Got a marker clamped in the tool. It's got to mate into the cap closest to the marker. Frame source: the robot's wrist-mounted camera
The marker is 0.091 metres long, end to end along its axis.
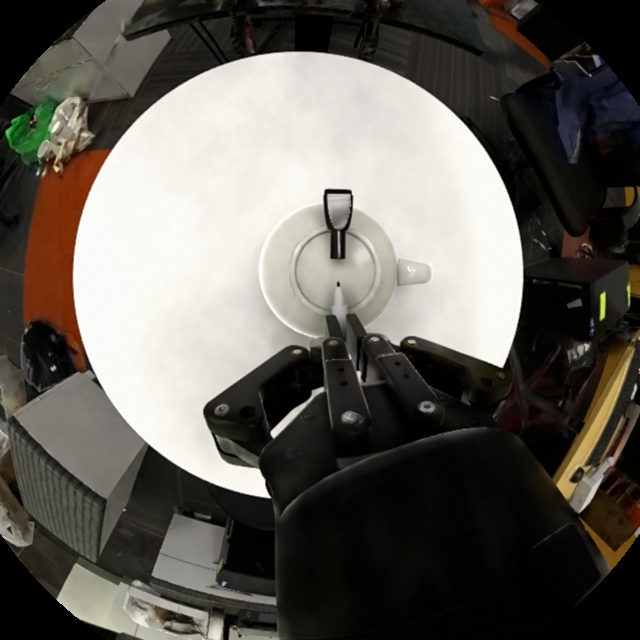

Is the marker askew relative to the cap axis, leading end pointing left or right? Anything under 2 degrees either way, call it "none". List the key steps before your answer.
Leading end at (338, 280)
20 mm back along its center line: (339, 311)
If it were straight, that would be at (337, 311)
The difference has a component of 2.0 px right
At about 1.53 px/mm, that's 2.0 / 1.53 = 1.3 mm
Its back end leans asin(1.3 / 20) = 4° that way, so its leading end points left
Answer: left
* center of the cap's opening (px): (337, 259)
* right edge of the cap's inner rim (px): (343, 259)
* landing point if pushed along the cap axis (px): (338, 259)
